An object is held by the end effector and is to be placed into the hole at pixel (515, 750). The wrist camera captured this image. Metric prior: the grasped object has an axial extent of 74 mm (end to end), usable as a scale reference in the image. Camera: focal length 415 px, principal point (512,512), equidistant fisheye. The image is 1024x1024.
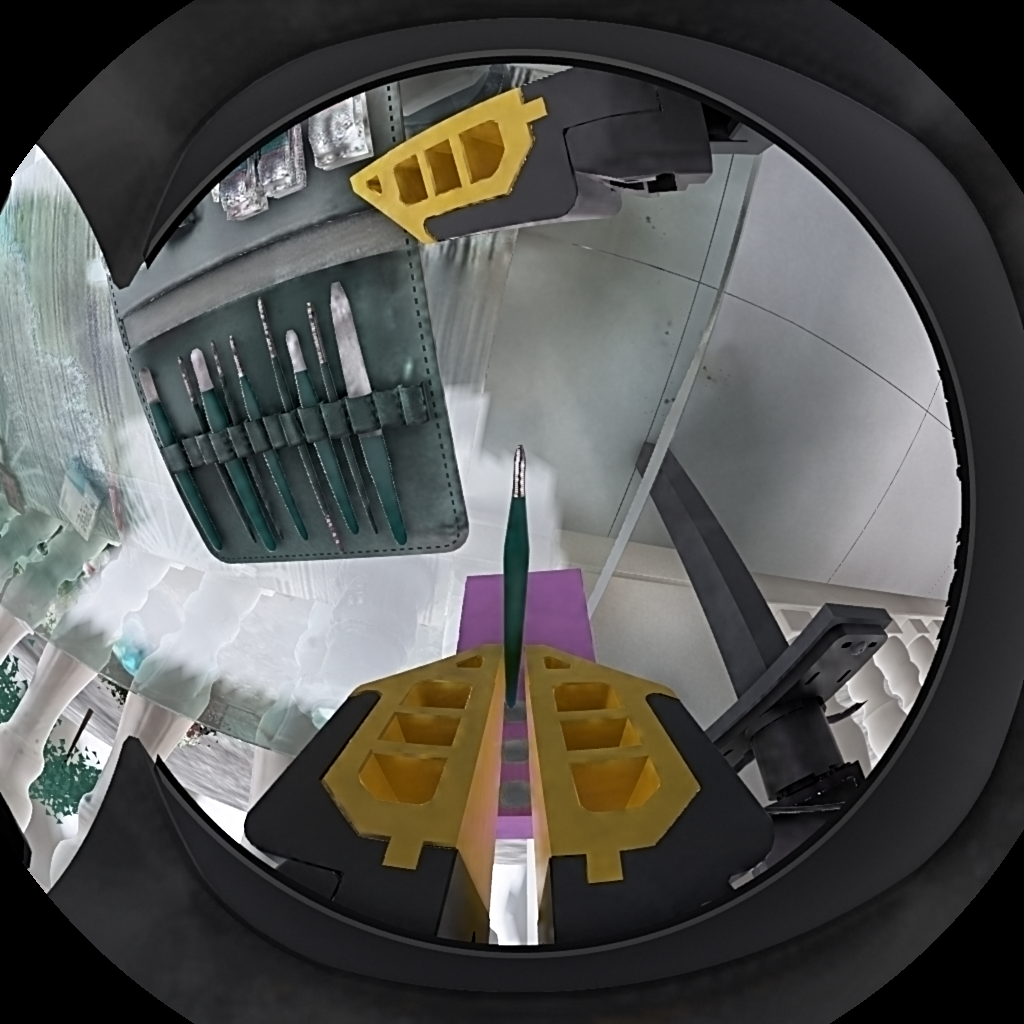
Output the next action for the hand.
Tilt the object's rear end 8° left and 2° to the near side, pivoting on its leading end. Move the object 6 mm to the near side. Then guide it straight in.
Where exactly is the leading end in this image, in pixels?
(510,707)
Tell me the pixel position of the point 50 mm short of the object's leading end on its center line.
(516,563)
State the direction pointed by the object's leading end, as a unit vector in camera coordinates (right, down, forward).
[-0.03, 0.86, 0.50]
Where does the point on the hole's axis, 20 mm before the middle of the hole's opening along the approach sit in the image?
(508,721)
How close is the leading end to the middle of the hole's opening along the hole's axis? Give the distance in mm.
16 mm
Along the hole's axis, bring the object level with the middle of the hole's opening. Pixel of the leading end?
(516,731)
